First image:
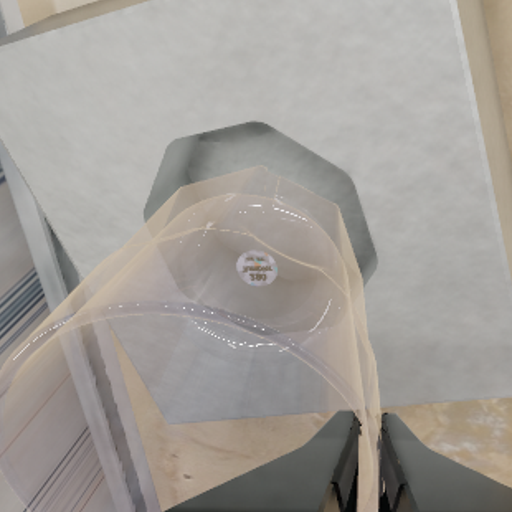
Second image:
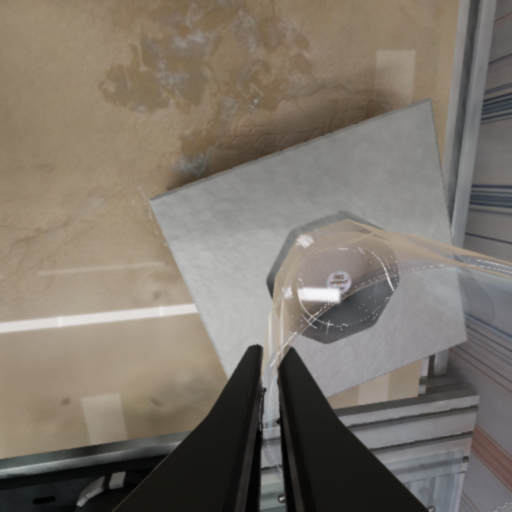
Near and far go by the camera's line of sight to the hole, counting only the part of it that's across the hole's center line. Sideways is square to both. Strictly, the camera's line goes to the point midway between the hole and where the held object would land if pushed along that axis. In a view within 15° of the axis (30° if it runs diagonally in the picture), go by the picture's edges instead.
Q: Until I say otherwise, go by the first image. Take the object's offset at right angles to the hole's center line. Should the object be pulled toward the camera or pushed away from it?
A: pulled
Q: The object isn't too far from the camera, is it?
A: Yes, it is.
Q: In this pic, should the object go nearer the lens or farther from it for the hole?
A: Nearer
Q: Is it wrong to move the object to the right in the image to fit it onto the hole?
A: Yes
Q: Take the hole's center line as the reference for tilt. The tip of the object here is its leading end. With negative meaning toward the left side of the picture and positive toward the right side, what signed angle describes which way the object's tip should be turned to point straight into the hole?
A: +7°
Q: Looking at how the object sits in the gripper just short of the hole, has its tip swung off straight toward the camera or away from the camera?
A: Its tip has swung 7° away from the camera.
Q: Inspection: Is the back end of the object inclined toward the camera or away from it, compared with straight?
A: The back end is inclined 7° toward the camera.
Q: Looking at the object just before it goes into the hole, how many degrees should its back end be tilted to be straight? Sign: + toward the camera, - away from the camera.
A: -7°
